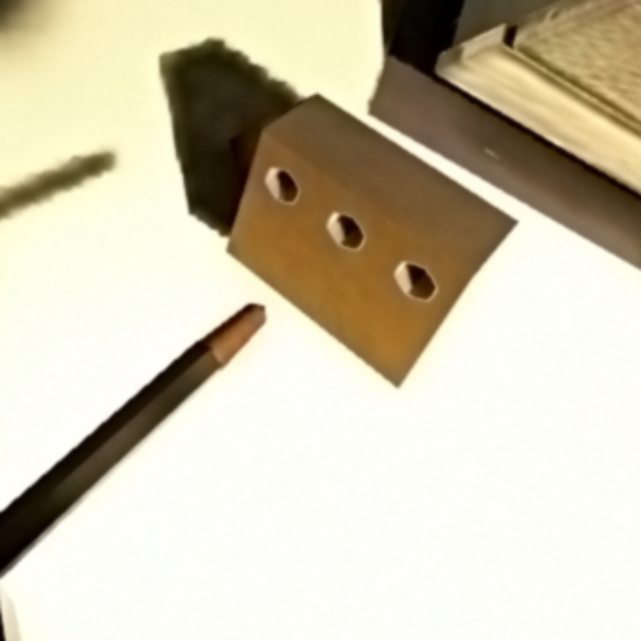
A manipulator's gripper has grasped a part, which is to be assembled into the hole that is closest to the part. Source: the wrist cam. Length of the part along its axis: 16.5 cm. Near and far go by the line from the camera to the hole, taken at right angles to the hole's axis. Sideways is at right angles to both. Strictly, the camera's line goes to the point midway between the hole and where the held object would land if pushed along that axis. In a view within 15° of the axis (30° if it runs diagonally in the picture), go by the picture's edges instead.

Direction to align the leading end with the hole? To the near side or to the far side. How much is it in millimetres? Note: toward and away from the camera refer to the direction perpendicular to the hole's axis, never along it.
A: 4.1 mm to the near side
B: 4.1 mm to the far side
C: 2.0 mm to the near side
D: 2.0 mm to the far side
B

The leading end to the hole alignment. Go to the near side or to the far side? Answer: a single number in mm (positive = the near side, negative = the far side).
-4.1

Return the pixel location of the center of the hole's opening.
(345, 231)

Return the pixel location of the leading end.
(265, 305)

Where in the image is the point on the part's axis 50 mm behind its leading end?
(80, 472)

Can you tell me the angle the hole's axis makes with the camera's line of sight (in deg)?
46.4°

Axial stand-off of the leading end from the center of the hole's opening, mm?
34.6 mm

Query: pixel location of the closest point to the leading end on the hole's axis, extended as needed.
(256, 312)

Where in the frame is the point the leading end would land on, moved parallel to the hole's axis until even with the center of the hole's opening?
(355, 223)

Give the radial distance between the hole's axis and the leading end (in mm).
4.1 mm
